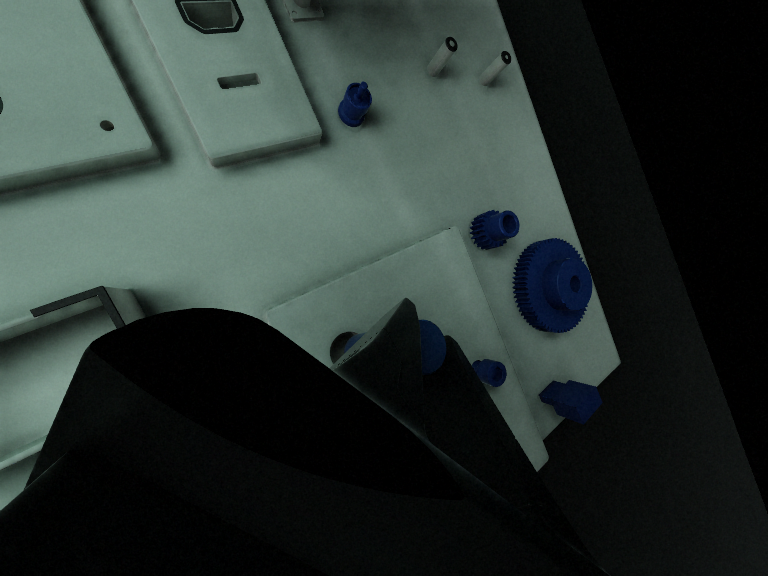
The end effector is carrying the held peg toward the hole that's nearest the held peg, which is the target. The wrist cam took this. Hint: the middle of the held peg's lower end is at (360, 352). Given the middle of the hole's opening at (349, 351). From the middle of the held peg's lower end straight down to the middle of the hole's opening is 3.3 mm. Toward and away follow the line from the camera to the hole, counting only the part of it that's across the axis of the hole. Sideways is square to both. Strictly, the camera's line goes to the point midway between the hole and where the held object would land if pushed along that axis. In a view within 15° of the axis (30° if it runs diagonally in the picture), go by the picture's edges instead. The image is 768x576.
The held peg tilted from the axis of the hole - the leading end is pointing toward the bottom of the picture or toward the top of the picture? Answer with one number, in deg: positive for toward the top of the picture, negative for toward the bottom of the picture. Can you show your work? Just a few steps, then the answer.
Leading end at (360, 352)
30 mm back along its center line: (393, 349)
If it were straight, that would be at (388, 365)
The difference has a component of 17.2 px toward the top of the picture
At about 2.98 px/mm, that's 17.2 / 2.98 = 5.8 mm
Its tail end leans asin(5.8 / 30) = 11° that way, so its leading end points toward the bottom of the picture
So: -11

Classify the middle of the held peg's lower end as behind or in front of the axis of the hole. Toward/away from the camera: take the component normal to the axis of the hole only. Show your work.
Leading end at (360, 352), hole at (349, 351)
Gap along the axis ≈ 3.3 mm
Pushed straight in, it lands at (358, 350)
Its miss has a component of 8.3 px away from the viewer
Scale that way ≈ 2.12 px/mm
Offset = 8.3 / 2.12 = 3.9 mm
So: Behind

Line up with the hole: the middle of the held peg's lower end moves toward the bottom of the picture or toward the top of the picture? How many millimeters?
Down, 1.9 mm

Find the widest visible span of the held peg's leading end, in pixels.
37 px

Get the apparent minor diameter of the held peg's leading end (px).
33 px

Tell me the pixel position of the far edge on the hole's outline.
(364, 359)

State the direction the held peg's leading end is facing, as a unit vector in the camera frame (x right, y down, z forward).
[-0.45, 0.23, 0.86]
